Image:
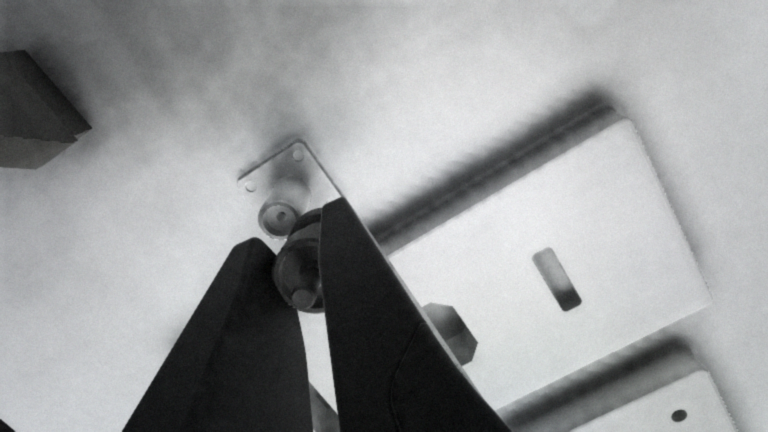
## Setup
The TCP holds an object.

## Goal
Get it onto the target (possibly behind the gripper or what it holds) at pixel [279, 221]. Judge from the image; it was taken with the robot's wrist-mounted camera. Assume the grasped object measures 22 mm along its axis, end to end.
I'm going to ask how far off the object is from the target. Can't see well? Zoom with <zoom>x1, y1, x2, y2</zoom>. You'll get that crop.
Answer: <zoom>220, 130, 460, 370</zoom>
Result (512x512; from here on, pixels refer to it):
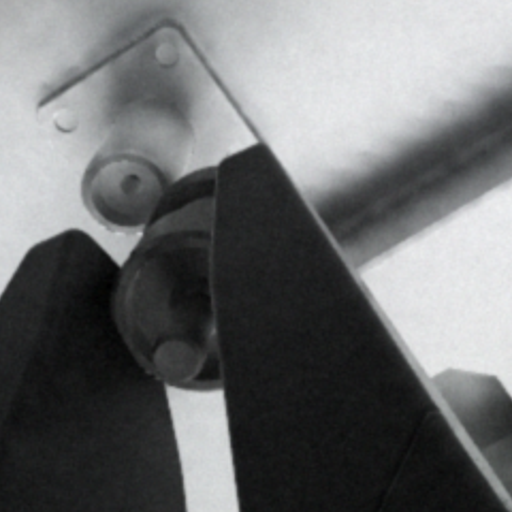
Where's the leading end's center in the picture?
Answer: [230, 241]
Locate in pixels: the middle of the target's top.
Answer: [126, 194]
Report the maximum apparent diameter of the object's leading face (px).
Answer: 165 px
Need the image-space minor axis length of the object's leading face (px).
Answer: 151 px
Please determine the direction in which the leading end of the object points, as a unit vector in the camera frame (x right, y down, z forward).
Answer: [0.07, -0.31, 0.95]
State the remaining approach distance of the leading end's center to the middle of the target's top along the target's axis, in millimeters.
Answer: 1.5 mm
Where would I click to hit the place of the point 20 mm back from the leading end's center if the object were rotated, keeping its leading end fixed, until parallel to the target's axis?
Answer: [206, 359]
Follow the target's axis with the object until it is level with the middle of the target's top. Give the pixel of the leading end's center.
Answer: [232, 235]
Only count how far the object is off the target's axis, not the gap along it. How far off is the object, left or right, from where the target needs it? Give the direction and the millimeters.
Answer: 9.9 mm right
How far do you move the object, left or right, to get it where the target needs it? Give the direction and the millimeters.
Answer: 9.9 mm left
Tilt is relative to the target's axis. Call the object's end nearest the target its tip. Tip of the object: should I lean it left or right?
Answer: Left.
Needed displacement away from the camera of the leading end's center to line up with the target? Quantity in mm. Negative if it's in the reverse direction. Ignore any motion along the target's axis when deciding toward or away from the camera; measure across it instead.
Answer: -0.7
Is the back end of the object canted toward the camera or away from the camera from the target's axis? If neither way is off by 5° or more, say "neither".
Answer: neither
